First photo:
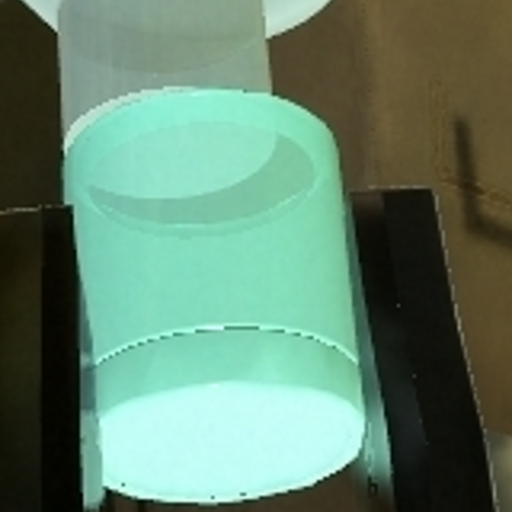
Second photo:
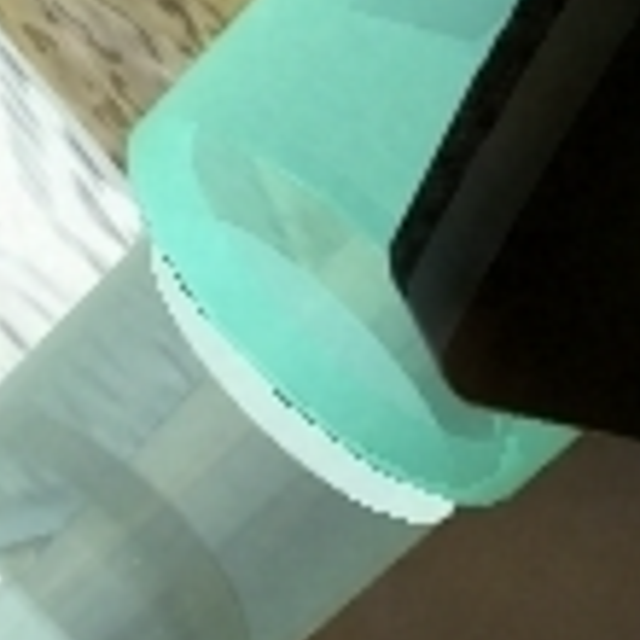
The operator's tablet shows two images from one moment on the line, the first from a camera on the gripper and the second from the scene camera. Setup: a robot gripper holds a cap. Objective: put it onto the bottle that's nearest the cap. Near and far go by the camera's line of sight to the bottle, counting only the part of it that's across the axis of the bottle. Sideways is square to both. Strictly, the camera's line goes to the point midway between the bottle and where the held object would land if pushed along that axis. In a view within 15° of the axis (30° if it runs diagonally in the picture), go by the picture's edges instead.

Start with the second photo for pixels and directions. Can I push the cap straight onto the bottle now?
Not yet. Shift the cap 1 mm down in the image and 2 mm toward the camera. Then guide it straight on.
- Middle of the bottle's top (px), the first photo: x=170, y=145
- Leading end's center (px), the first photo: x=200, y=161
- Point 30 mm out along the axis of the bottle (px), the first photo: x=195, y=487
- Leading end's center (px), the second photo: x=322, y=308
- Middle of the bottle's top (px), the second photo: x=305, y=362
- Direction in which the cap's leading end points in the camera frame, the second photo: [-0.59, 0.62, 0.52]
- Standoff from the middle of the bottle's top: 1 mm
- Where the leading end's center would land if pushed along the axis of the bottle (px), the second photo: x=298, y=331
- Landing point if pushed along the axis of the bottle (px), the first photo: x=199, y=145
